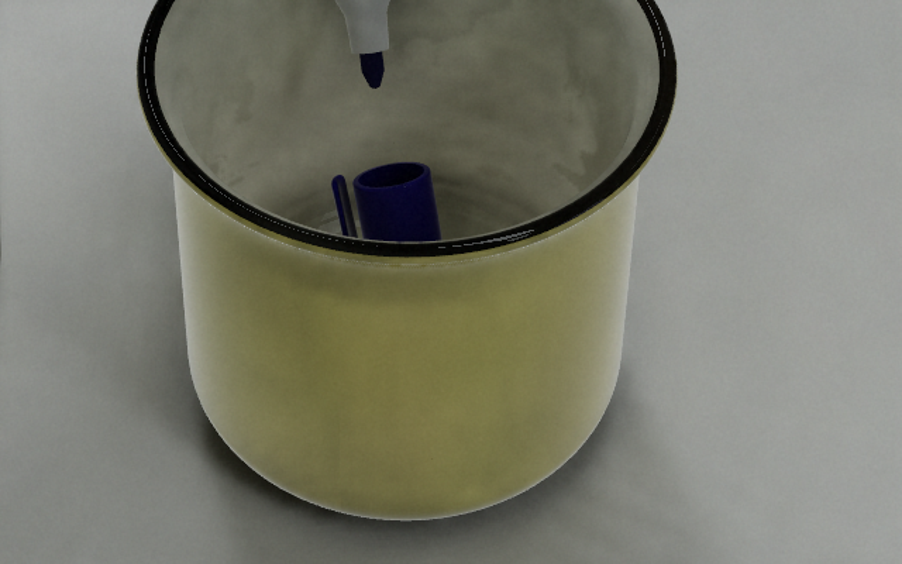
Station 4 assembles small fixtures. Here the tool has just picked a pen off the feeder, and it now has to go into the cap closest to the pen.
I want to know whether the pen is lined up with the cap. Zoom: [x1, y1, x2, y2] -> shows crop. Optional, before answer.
[190, 0, 540, 350]
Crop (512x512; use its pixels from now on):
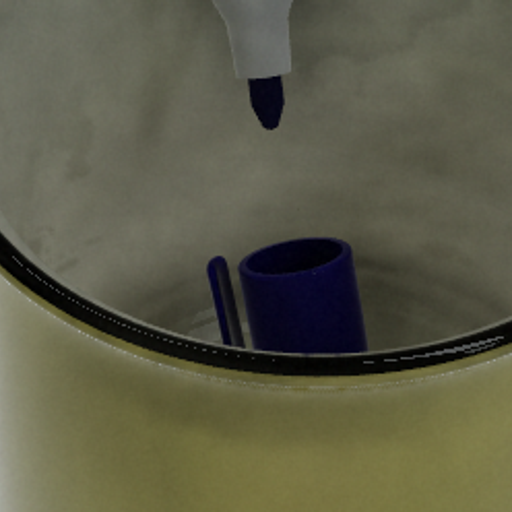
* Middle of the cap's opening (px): (294, 256)
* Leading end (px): (271, 130)
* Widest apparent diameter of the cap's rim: 98 px
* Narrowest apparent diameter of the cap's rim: 30 px
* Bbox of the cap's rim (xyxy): [246, 239, 342, 274]
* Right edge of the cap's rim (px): (342, 248)
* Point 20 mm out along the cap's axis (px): (268, 115)
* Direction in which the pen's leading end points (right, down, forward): [0.12, 0.96, 0.25]
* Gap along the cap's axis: 19.4 mm
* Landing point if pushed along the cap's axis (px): (296, 268)
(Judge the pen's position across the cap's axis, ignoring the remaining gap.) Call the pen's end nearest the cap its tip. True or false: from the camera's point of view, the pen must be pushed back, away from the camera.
True
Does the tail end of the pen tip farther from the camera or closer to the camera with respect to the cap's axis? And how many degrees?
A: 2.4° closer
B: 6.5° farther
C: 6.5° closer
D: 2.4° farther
B
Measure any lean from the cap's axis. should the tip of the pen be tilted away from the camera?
yes
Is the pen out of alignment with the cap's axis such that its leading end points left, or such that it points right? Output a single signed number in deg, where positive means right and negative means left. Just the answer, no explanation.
-2.9
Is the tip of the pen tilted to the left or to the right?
The tip is tilted to the left.
